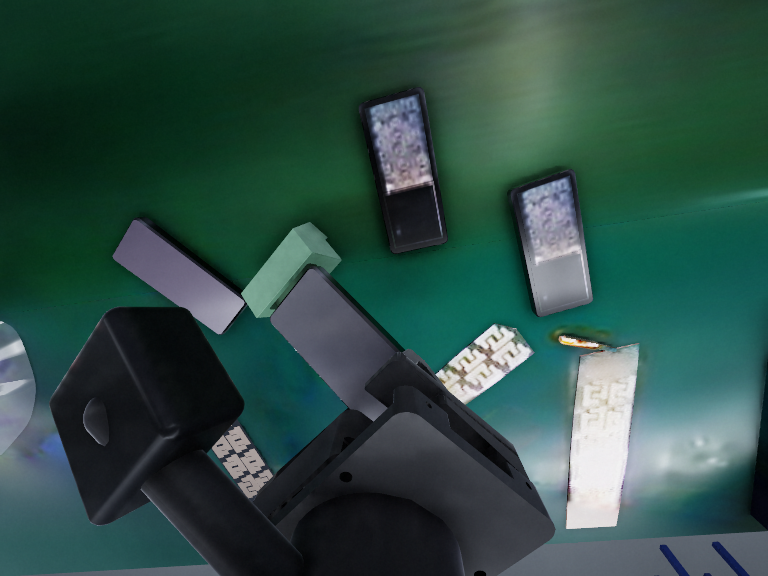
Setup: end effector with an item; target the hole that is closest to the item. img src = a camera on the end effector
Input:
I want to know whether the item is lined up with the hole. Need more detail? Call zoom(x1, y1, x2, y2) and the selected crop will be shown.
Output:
zoom(190, 140, 500, 450)
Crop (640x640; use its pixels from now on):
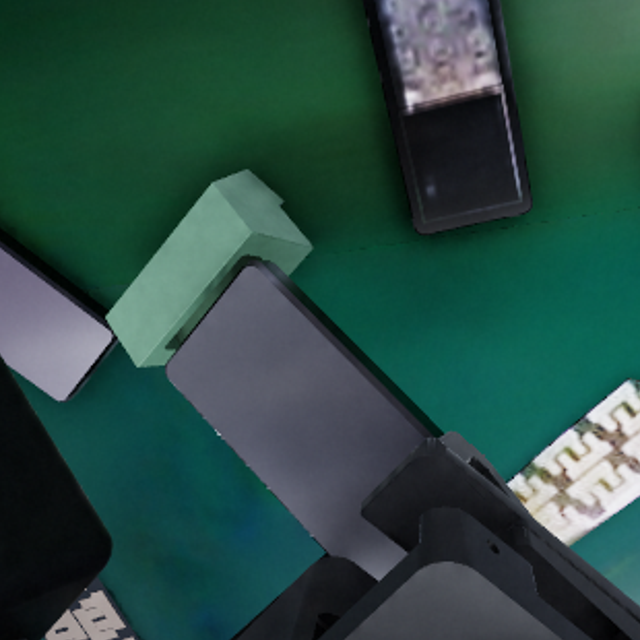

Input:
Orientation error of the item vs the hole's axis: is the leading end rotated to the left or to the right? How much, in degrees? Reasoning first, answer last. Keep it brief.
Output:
Leading end at (211, 312)
50 mm back along its center line: (314, 420)
If it were straight, that would be at (296, 429)
The difference has a component of 20.0 px to the right
At about 3.26 px/mm, that's 20.0 / 3.26 = 6.1 mm
Its rear end leans asin(6.1 / 50) = 7° that way, so its leading end points to the left
=> left, 7 degrees

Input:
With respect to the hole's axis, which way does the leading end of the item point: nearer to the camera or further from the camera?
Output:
nearer

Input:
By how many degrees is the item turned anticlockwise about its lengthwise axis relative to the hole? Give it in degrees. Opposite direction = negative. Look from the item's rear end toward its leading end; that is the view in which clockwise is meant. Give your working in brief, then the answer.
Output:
Across its leading end, its midline runs from (169, 365) to (256, 257)
Matched to the hole, that would run from (170, 365) to (255, 257)
So it's rolled about 1° clockwise
=> -1

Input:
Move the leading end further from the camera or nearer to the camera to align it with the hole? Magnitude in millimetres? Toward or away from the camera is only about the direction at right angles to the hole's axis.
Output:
further, 33.2 mm

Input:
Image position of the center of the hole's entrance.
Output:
(212, 304)

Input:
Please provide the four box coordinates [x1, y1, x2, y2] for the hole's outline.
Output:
[161, 253, 264, 350]

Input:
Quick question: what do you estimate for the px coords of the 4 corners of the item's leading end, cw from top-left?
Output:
(247, 256), (265, 257), (179, 363), (158, 368)

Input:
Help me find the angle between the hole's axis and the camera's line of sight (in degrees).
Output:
61 degrees

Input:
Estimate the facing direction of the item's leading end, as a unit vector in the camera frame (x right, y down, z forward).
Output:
[-0.71, -0.69, 0.17]

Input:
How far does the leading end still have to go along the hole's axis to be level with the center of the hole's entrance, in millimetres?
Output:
20.8 mm

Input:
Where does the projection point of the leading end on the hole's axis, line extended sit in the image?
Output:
(241, 343)

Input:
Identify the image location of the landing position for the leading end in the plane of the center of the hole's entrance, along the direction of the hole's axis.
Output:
(180, 269)

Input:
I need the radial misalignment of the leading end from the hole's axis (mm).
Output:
33.3 mm
